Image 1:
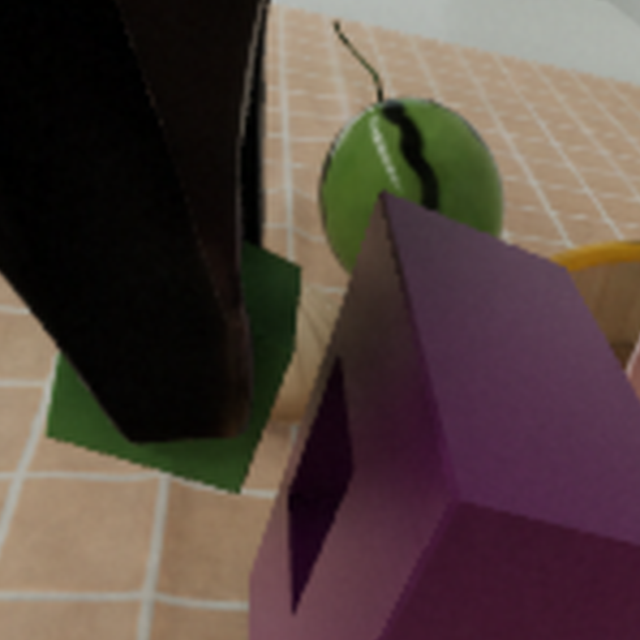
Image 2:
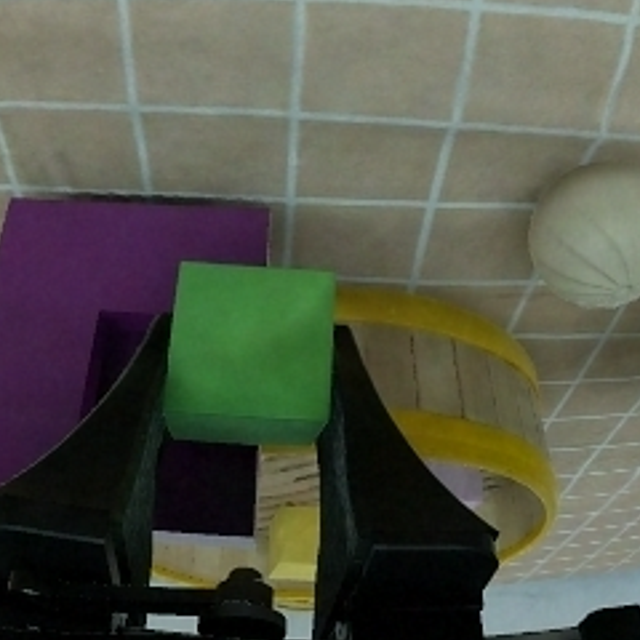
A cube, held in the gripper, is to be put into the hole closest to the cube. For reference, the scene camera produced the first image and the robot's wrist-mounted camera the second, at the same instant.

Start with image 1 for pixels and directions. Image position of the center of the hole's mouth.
(315,484)

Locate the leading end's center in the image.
(272,379)

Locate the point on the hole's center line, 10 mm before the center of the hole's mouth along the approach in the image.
(259,470)

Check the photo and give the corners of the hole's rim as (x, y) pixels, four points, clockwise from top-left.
(339,344), (354,471), (291,624), (287,493)

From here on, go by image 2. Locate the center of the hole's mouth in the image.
(153,374)

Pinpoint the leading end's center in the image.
(247,379)

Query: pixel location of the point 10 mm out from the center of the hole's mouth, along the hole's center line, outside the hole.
(147,361)

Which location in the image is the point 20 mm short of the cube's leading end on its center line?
(251,357)

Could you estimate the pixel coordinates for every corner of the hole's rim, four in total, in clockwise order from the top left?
(96,309), (226,317), (217,442), (77,430)

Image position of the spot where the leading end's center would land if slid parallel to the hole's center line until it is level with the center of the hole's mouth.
(248,389)

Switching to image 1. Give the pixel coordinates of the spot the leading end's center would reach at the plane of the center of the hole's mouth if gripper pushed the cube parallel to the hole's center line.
(314,392)

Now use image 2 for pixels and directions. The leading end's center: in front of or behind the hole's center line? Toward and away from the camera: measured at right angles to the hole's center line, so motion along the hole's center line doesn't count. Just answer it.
in front

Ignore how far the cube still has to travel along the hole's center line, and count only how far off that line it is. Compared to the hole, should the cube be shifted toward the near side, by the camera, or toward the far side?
Toward the far side, 11.1 mm.

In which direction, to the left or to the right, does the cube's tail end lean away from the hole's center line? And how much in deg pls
right, 3 deg

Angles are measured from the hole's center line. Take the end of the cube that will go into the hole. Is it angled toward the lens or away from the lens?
Away from the lens

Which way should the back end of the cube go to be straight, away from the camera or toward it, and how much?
Away from the camera, 4 degrees.

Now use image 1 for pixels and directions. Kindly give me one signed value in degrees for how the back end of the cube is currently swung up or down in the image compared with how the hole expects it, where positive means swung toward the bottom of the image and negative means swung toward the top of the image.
-5°

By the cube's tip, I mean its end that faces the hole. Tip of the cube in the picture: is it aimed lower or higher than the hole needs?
lower
